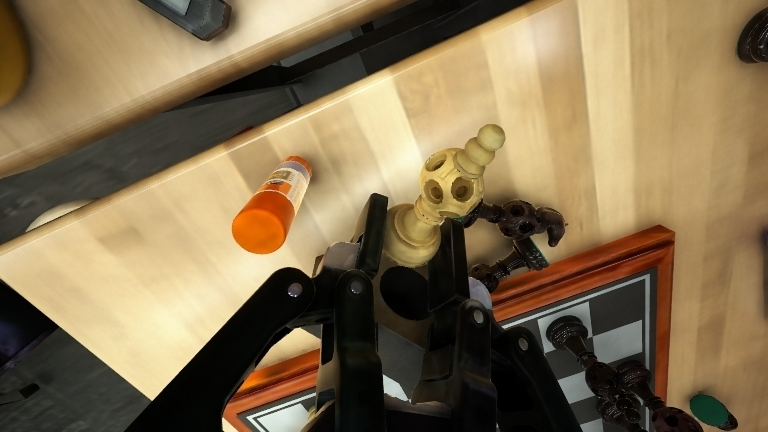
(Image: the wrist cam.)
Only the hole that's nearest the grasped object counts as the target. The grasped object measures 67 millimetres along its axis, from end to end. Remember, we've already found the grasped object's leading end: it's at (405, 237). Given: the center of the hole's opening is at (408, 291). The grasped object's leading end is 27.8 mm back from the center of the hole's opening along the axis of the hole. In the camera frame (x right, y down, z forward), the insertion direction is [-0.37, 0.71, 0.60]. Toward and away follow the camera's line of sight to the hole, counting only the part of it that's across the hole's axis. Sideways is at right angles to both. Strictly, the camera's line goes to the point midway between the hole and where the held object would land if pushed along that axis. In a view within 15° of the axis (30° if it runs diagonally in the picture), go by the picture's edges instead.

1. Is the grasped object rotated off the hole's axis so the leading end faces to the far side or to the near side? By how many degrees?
far side, 17 degrees

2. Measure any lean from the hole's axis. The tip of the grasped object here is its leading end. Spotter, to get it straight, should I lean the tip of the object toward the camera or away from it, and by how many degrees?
Toward the camera, 17°

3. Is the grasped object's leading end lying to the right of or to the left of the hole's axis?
left

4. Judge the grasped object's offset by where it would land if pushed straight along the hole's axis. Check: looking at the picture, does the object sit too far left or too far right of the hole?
Too far left
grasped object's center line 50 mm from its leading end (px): (462, 167)
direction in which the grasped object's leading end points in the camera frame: [-0.30, 0.50, 0.81]
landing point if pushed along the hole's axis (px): (383, 274)
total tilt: 17 degrees
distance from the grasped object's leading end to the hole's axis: 15.2 mm
